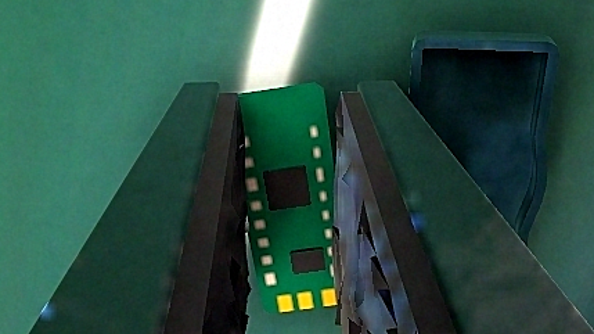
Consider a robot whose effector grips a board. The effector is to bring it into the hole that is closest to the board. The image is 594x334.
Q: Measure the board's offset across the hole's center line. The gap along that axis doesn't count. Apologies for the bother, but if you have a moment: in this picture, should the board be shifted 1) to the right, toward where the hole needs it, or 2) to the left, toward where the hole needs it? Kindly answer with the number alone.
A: 1
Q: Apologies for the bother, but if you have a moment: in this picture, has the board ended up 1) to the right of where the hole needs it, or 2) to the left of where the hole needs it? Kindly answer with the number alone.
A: 2
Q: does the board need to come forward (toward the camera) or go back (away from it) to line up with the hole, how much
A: forward, 4 mm
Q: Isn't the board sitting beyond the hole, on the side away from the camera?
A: Yes
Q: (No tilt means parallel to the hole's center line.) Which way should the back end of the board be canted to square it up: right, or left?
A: It should be canted left.
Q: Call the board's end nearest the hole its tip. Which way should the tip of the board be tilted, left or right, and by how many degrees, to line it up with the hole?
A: Right, 12 degrees
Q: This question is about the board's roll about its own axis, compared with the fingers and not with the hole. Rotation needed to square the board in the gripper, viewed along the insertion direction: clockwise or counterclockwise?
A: Clockwise
